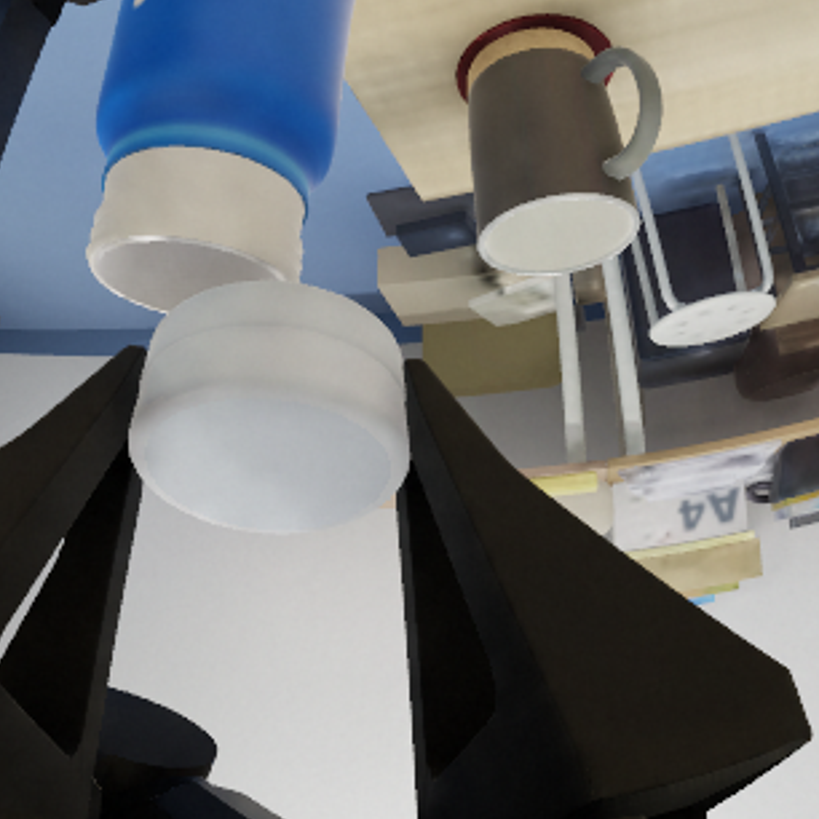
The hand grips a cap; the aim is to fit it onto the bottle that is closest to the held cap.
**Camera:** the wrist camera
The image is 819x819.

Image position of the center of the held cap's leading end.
[275, 371]

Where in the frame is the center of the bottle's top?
[190, 283]

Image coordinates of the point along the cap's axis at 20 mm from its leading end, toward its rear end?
[267, 472]

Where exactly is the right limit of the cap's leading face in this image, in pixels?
[399, 384]

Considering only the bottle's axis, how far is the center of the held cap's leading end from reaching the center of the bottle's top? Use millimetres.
11.6 mm

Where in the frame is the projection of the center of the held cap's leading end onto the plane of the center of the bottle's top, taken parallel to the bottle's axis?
[280, 306]

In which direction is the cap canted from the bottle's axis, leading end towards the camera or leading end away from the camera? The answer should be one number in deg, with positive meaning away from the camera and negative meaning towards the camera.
25

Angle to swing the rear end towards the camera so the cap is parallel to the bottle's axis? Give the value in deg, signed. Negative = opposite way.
-25

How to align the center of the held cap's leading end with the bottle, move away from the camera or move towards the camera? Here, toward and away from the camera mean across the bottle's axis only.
Towards

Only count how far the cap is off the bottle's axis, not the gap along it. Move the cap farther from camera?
No

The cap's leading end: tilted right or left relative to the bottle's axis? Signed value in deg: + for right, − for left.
1
